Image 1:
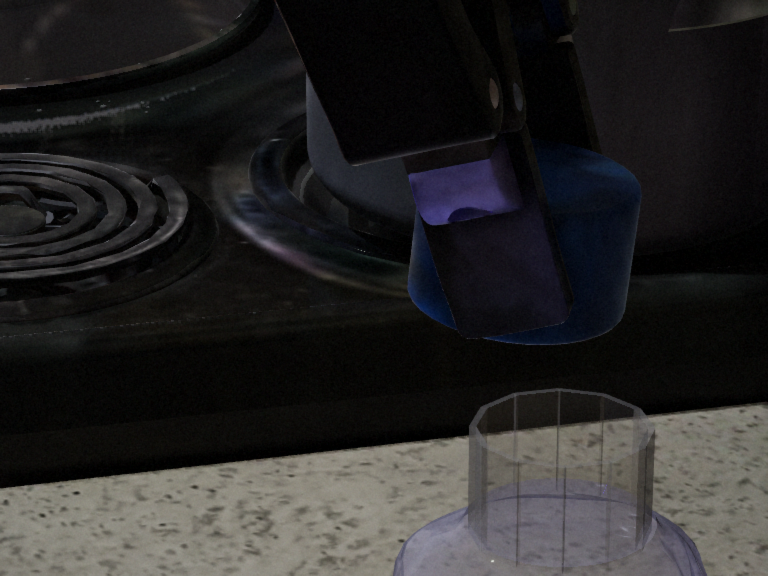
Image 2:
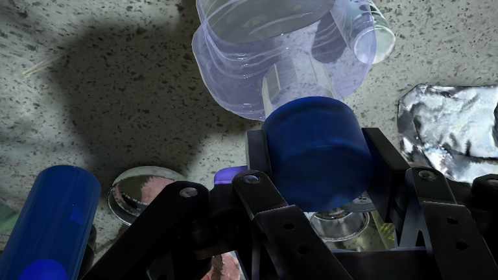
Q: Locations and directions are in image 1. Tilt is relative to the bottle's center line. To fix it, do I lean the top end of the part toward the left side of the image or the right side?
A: Left side
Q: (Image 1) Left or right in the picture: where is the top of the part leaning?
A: Right
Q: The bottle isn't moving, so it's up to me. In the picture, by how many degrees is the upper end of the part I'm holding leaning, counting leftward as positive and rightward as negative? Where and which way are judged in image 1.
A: -6°
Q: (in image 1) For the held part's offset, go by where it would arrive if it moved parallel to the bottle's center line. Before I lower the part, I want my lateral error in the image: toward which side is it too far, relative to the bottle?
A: The left.
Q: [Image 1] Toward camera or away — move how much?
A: 1.1 mm away from the camera.
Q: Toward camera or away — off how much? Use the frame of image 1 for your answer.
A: 1.1 mm toward the camera.
